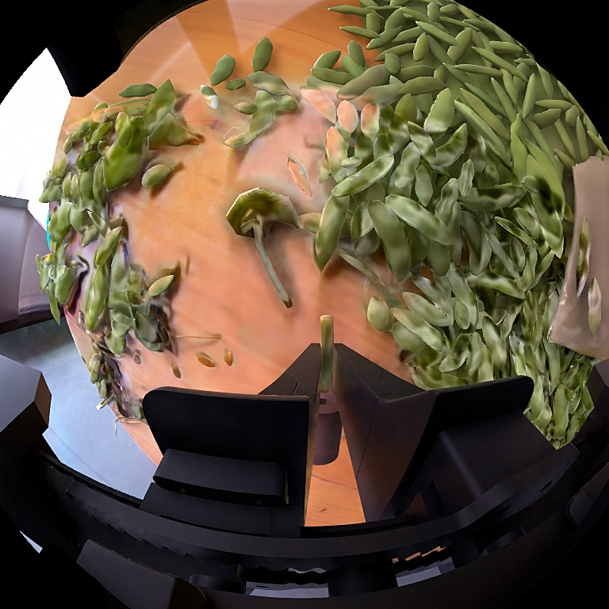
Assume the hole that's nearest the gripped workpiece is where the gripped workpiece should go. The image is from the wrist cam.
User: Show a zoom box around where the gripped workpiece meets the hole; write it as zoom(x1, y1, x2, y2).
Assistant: zoom(250, 330, 370, 450)
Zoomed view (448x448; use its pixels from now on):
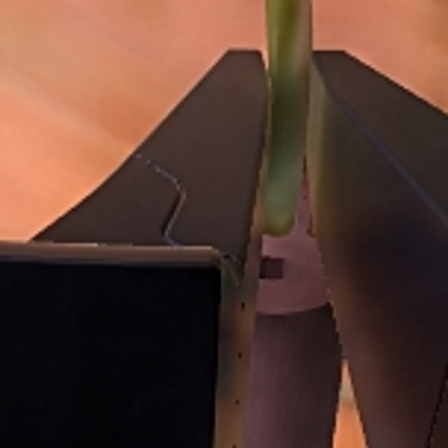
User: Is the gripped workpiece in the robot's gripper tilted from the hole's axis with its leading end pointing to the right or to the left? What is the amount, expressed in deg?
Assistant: 1 degree right
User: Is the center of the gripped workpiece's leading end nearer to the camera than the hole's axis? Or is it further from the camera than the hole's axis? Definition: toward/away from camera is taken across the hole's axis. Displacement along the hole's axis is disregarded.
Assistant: nearer
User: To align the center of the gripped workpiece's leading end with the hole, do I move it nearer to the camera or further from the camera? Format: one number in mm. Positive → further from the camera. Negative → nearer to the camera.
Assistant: 4.5
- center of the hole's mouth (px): [268, 268]
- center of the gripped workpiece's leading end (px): [274, 227]
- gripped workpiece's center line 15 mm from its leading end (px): [280, 114]
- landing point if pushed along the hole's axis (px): [270, 286]
